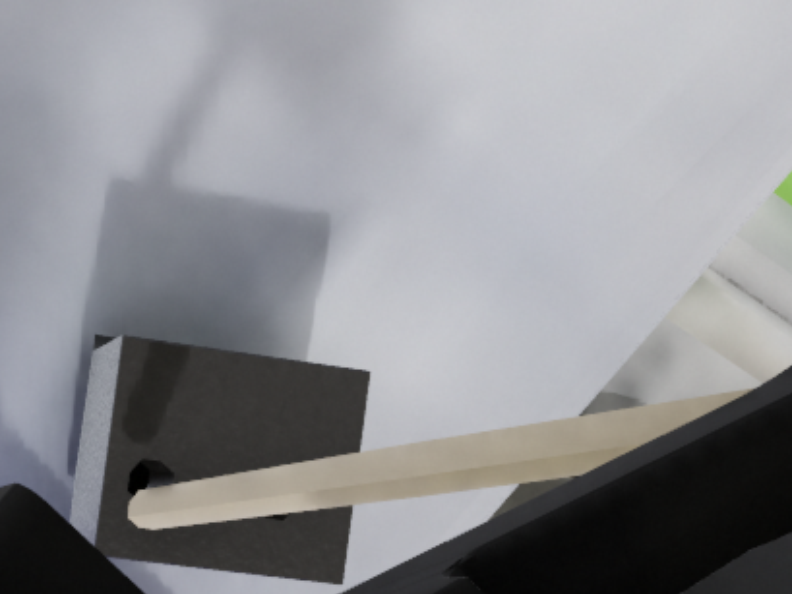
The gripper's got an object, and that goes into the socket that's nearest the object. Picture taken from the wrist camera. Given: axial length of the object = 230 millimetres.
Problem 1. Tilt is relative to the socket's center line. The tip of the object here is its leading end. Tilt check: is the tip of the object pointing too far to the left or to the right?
left
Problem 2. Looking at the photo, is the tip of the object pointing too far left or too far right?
It's pointing too far left.
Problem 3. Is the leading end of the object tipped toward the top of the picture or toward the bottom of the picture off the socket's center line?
down
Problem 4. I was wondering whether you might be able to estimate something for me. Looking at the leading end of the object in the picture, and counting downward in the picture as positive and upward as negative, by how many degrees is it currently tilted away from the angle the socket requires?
+5°
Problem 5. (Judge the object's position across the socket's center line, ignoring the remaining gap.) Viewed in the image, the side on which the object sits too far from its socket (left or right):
Left
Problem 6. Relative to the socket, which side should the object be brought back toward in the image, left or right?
Right
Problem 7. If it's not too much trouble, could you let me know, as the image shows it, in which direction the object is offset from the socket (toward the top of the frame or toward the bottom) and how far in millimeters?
Toward the bottom of the frame, 3.9 mm
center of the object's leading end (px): (144, 510)
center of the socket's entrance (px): (150, 481)
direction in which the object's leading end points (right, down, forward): [-0.47, 0.07, 0.88]
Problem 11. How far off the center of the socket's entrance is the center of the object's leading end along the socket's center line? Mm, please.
Can't tell exactly when looking along the axis: probably 0 to 30 mm. A look from the side would settle it.
